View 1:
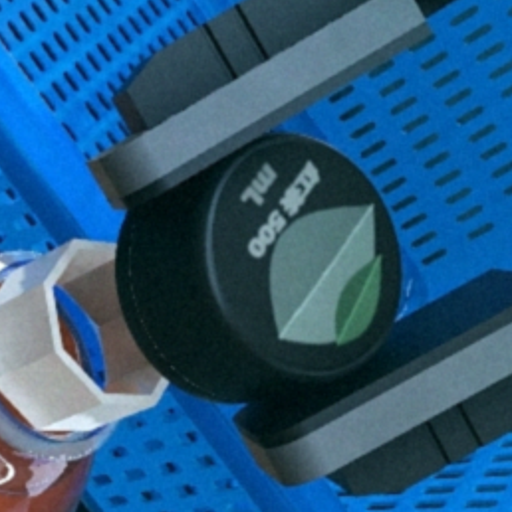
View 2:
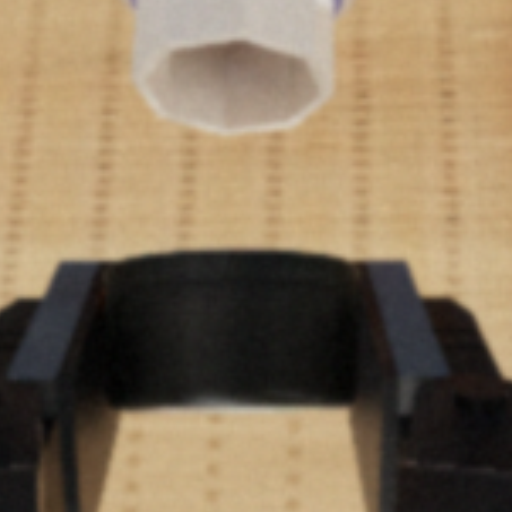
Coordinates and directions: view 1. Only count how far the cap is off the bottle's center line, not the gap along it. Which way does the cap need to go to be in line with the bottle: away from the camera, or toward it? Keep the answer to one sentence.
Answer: It needs to go away from the camera.

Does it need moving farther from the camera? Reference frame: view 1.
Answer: Yes.

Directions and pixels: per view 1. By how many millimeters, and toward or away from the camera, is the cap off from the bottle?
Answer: 4.0 mm toward the camera.

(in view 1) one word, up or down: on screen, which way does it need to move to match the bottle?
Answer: up

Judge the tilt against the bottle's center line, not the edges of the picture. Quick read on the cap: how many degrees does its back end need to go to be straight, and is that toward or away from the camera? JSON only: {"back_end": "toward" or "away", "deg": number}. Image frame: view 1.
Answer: {"back_end": "away", "deg": 13}

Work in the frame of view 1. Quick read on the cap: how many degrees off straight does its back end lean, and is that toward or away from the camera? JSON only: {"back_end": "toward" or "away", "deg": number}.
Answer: {"back_end": "toward", "deg": 13}

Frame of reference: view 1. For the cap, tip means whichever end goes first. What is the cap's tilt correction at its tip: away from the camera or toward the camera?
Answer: The tip needs 13° toward the camera.

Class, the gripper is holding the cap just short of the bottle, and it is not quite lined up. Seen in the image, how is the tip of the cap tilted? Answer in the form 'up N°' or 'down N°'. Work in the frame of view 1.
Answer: up 4°
